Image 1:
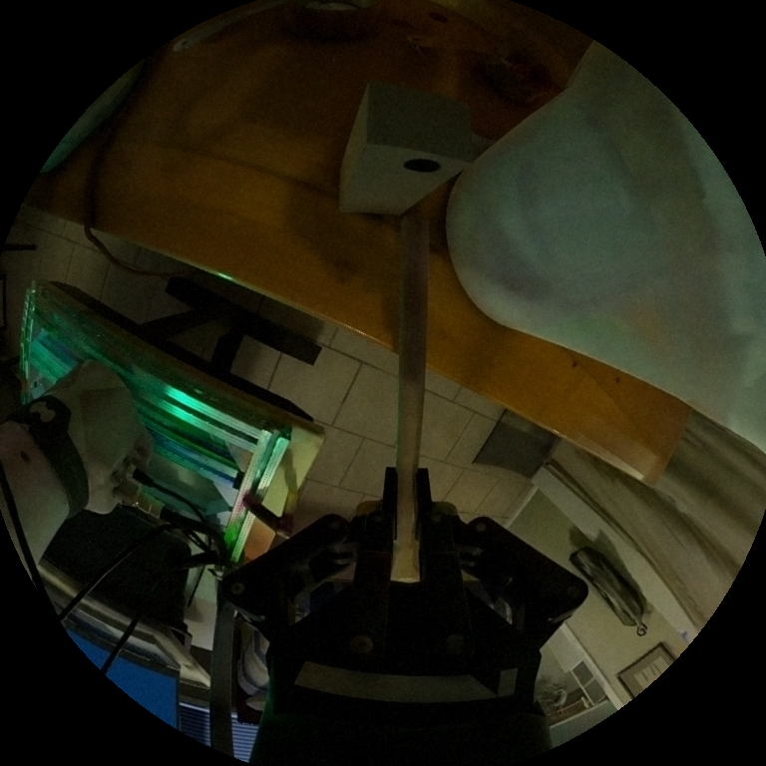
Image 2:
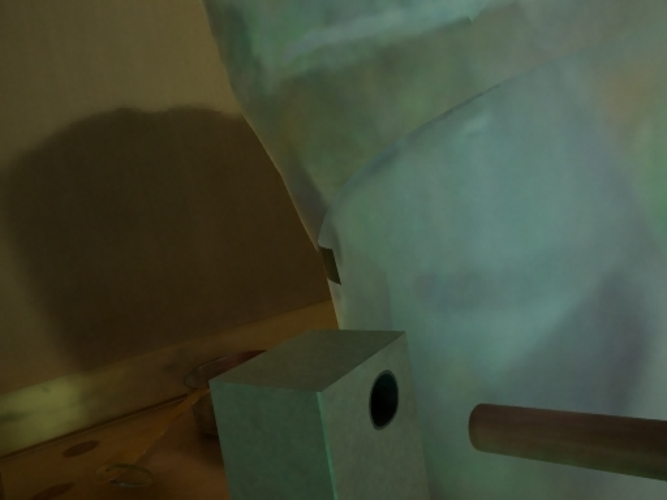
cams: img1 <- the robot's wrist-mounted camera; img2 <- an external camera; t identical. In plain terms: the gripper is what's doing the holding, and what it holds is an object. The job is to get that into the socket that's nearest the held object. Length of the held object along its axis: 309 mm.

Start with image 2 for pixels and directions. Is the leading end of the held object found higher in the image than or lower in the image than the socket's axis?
Lower
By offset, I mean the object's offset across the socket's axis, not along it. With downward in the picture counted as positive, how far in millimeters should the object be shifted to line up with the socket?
-3.8 mm
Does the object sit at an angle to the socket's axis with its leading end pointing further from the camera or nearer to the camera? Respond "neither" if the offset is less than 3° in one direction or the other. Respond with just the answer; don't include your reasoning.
neither
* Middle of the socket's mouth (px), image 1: (422, 165)
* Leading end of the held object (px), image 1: (415, 215)
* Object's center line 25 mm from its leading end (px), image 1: (415, 271)
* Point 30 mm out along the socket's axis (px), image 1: (422, 228)
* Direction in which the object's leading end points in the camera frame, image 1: [0.00, -0.95, -0.32]
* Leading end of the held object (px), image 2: (472, 426)
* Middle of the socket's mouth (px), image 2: (384, 400)
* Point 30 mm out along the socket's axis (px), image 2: (499, 412)
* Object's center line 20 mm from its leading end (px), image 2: (563, 436)
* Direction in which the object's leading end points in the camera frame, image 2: [-0.83, 0.08, 0.55]
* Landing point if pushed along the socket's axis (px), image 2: (383, 415)
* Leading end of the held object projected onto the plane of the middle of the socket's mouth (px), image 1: (415, 168)
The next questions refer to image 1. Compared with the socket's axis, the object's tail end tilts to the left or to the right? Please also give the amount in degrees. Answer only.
1° right
